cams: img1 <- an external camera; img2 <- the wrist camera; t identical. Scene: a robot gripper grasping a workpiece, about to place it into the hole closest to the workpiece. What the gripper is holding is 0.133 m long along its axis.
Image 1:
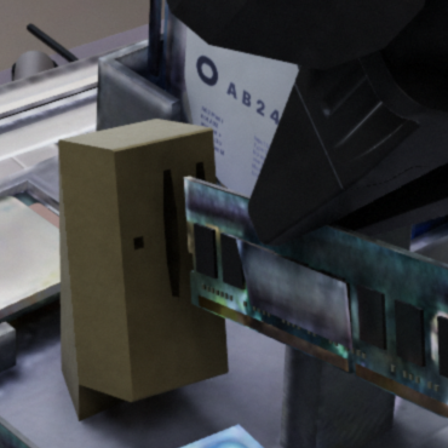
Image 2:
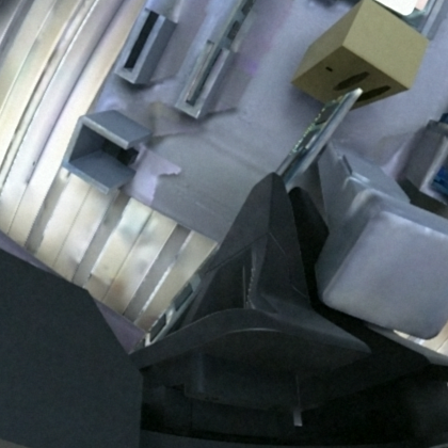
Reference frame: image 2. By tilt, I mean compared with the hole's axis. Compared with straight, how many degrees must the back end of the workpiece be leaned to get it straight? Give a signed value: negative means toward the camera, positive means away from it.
+3°

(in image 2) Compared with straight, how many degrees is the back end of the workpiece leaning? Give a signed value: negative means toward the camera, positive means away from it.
-3°

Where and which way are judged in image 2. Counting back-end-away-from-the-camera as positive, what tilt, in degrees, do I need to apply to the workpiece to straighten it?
3 degrees

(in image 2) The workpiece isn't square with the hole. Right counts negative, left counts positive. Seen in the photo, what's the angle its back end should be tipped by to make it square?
-11°

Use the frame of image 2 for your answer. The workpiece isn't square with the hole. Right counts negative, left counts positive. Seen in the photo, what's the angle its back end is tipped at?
11°
